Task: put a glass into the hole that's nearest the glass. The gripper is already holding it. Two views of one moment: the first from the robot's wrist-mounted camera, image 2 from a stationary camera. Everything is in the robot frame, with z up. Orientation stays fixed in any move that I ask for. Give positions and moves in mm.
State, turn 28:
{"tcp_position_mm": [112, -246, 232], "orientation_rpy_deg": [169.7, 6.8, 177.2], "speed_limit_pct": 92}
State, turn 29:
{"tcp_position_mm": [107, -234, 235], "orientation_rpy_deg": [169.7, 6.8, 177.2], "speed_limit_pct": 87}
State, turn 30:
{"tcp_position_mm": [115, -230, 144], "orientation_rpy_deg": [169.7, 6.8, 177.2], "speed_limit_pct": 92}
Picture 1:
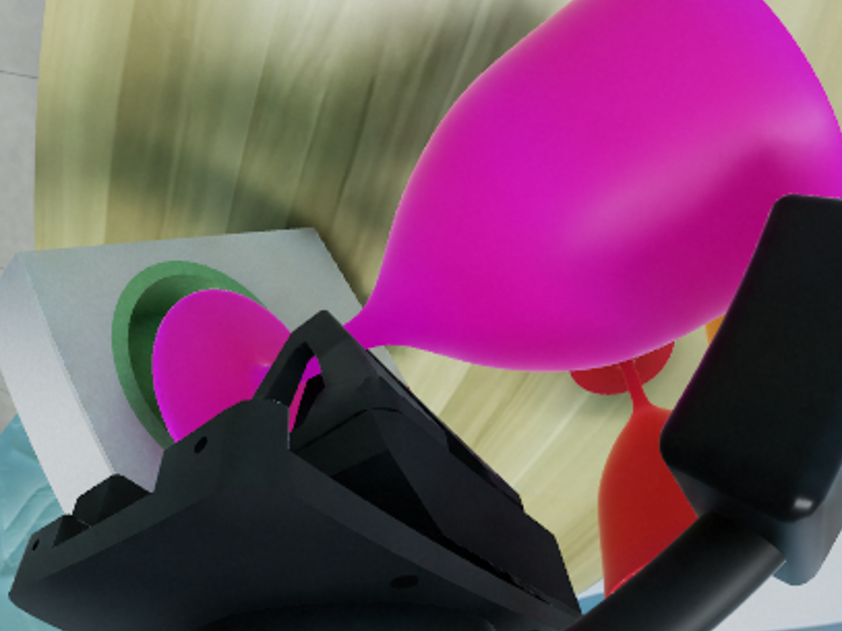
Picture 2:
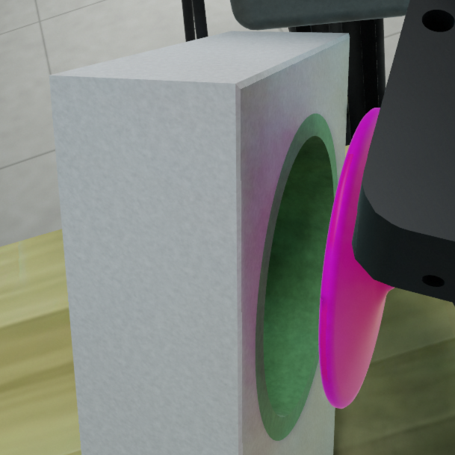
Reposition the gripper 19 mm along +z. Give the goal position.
[115, -230, 163]
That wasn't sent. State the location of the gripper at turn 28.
[112, -246, 232]
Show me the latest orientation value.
[169.7, 6.8, 177.2]
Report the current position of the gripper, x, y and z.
[115, -230, 144]
